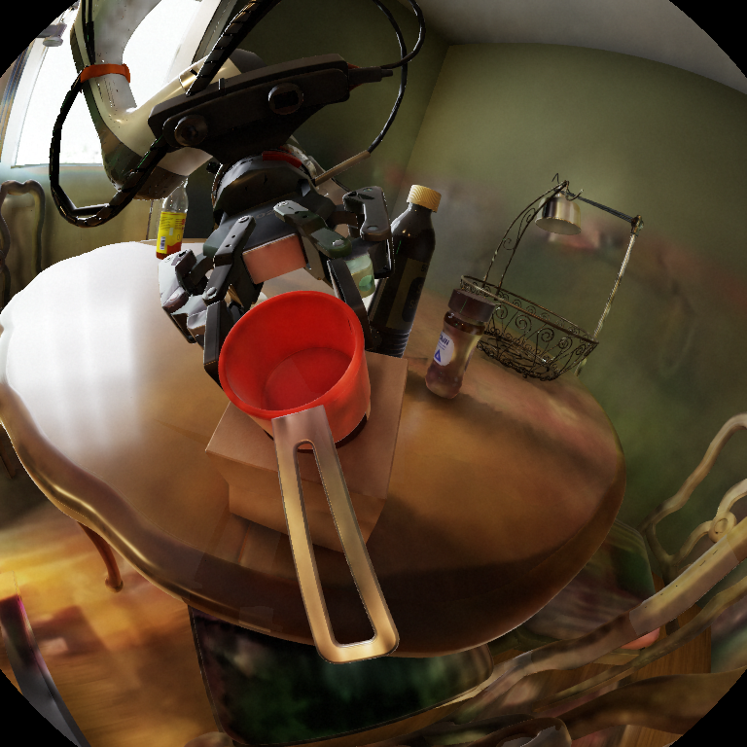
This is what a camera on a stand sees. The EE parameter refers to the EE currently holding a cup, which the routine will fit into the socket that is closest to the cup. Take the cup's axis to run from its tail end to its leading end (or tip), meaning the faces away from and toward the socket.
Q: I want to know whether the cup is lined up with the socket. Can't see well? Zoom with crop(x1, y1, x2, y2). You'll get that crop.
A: crop(180, 280, 420, 520)
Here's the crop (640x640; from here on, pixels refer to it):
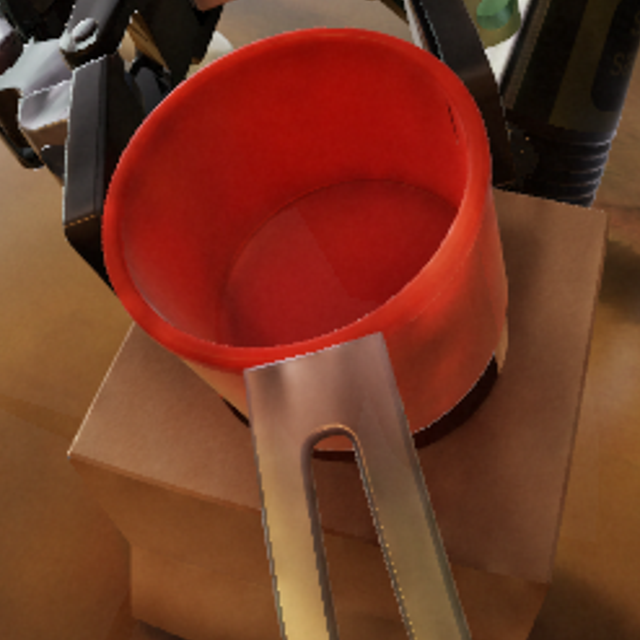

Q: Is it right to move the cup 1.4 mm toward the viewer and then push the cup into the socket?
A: No. That move goes the wrong way. Tilt the cup's tail end 12 degrees to the right and 8 degrees away from the viewer, pivoting on its leading end. Shift the cup 1.4 mm away from the viewer. Then guide it straight in.

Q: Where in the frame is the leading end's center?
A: (353, 303)

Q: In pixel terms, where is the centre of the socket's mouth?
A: (355, 324)

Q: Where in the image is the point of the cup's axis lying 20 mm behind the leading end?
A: (317, 238)

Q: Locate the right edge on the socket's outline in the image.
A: (505, 312)

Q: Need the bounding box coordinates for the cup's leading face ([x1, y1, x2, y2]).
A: [209, 175, 506, 451]

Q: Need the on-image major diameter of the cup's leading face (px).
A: 307 px

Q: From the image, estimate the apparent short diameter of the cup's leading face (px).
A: 265 px

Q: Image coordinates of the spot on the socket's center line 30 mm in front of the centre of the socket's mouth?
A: (345, 199)

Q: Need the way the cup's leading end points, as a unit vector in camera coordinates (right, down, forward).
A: [0.09, 0.50, 0.86]

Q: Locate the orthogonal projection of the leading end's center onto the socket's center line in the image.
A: (352, 296)

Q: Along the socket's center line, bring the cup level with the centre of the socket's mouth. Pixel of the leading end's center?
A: (355, 331)
